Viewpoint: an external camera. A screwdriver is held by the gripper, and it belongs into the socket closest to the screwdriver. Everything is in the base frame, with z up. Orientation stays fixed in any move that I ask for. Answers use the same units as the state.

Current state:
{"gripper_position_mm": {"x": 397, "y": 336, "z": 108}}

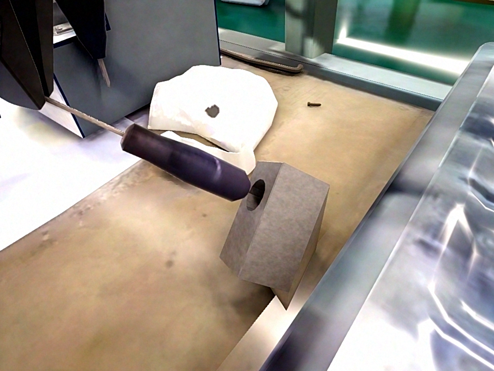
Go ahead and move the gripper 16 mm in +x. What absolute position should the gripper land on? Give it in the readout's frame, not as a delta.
{"x": 413, "y": 336, "z": 108}
